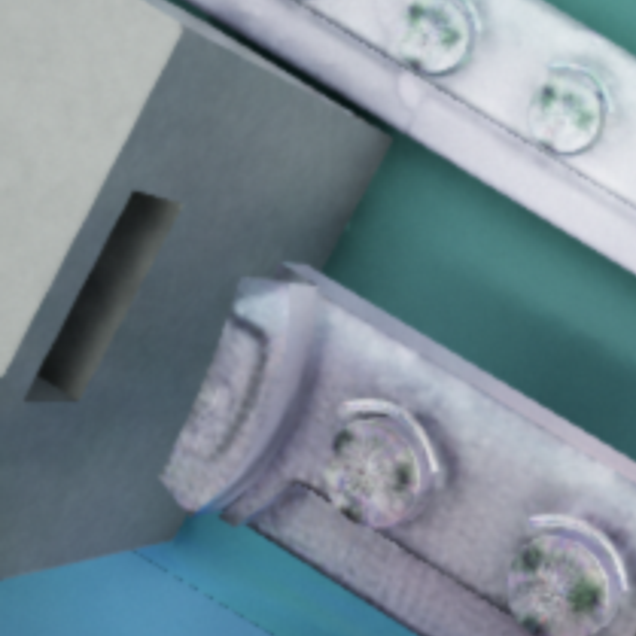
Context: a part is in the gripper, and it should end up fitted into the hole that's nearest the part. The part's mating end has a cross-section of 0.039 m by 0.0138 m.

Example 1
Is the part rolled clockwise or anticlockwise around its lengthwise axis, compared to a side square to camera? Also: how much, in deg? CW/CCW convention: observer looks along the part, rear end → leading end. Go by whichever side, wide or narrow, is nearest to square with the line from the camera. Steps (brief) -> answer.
Across its leading end, its midline runs from [184, 487] to [278, 261]
Square to the camera, that would run from [152, 484] to [304, 273]
So it's rolled about 22° anticlockwise
Answer: Anticlockwise, 22°

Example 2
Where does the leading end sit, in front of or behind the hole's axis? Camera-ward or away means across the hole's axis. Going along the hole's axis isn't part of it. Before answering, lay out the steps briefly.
Leading end at [230, 377], hole at [104, 300]
Gap along the axis ≈ 33.3 mm
Pushed straight in, it lands at [43, 262]
Its miss has a component of 72.5 px toward the viewer
Scale that way ≈ 3.73 px/mm
Offset = 72.5 / 3.73 = 19.4 mm
Answer: In front

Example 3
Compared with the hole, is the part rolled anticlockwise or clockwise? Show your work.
Across its leading end, its midline runs from [184, 487] to [278, 261]
Matched to the hole, that would run from [174, 488] to [287, 263]
So it's rolled about 7° anticlockwise
Answer: Anticlockwise

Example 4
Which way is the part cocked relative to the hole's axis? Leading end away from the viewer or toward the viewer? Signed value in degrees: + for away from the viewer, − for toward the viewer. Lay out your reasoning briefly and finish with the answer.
If it were straight, the part would be seen about 66° from end-on
It's seen about 59° from end-on
Its rear end leans 66 - 59 = 7° toward the viewer, so its leading end points away from the viewer
Answer: 7

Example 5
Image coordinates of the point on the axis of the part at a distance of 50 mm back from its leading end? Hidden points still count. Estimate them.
[501, 545]

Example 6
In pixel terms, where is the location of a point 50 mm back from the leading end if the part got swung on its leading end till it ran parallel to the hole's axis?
[510, 550]

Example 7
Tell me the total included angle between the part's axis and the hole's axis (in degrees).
7°
